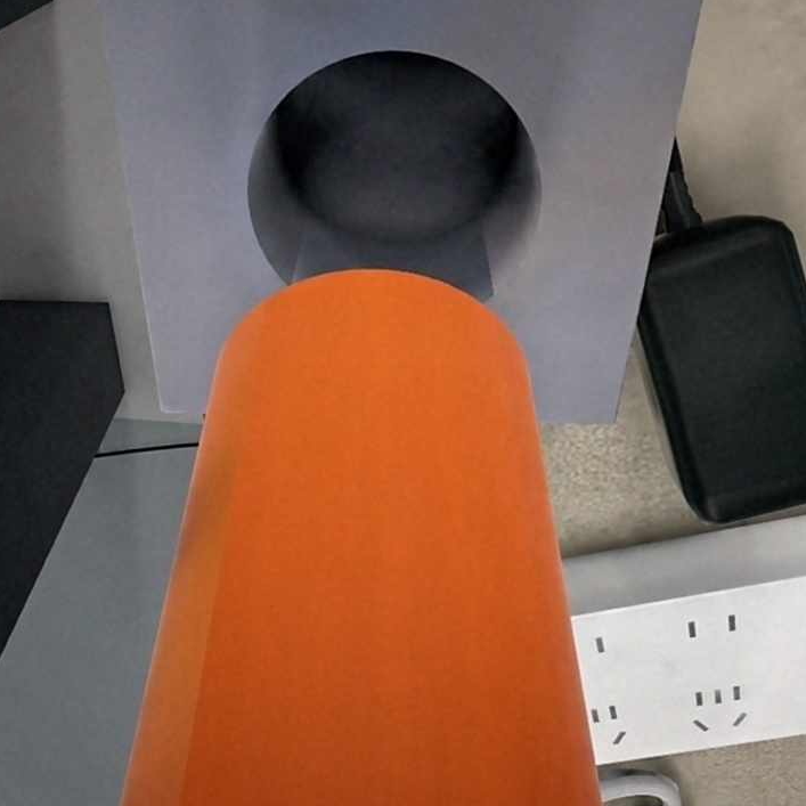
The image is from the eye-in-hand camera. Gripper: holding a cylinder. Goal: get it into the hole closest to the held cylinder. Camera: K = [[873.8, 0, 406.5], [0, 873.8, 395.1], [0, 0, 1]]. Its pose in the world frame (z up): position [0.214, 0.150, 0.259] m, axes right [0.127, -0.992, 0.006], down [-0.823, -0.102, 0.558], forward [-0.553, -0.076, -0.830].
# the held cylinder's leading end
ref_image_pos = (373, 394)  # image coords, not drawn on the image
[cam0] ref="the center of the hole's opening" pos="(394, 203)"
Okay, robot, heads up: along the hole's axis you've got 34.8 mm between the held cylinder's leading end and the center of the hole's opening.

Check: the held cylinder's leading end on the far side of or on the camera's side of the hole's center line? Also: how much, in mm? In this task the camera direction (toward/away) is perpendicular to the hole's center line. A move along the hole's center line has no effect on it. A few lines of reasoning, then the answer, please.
Leading end at (373, 394), hole at (394, 203)
Gap along the axis ≈ 34.8 mm
Pushed straight in, it lands at (378, 286)
Its miss has a component of 83.3 px away from the camera
Scale that way ≈ 5.33 px/mm
Offset = 83.3 / 5.33 = 15.6 mm
=> 15.6 mm to the far side
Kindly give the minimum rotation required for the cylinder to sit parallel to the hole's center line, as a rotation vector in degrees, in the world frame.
[-2, 9, 0]
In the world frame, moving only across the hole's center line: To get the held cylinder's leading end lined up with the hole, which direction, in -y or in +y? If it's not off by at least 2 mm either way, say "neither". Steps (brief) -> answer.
Move right ≈ 2.3 mm, along [0.08, -1.00, 0.00]
Move away from the camera ≈ -15.6 mm, along [-1.00, -0.08, 0.00]
y: 2.3 × -1.0 + -15.6 × -0.08 = -1.1 mm
=> neither
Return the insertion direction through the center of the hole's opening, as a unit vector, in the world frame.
[0.00, 0.00, -1.00]
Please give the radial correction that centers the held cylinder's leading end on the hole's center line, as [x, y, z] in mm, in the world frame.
[15.8, -1.0, 0.0]
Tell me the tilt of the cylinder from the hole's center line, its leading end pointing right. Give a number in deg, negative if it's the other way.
-1
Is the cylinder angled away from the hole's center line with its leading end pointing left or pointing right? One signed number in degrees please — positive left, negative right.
1
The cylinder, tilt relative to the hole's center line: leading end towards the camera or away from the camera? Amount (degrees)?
9° towards
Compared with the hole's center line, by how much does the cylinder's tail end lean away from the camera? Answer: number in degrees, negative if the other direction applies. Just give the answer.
9
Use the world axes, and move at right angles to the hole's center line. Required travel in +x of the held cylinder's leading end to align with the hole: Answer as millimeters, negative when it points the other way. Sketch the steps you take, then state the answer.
Move right ≈ 2.3 mm, along [0.08, -1.00, 0.00]
Move away from the camera ≈ -15.6 mm, along [-1.00, -0.08, 0.00]
x: 2.3 × 0.08 + -15.6 × -1.0 = 15.8 mm
=> 15.8
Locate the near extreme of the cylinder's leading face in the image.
(376, 265)
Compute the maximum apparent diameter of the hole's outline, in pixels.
294
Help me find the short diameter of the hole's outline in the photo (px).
277
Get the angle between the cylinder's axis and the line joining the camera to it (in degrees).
43
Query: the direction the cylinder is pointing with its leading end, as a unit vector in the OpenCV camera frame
[-0.01, -0.69, 0.73]
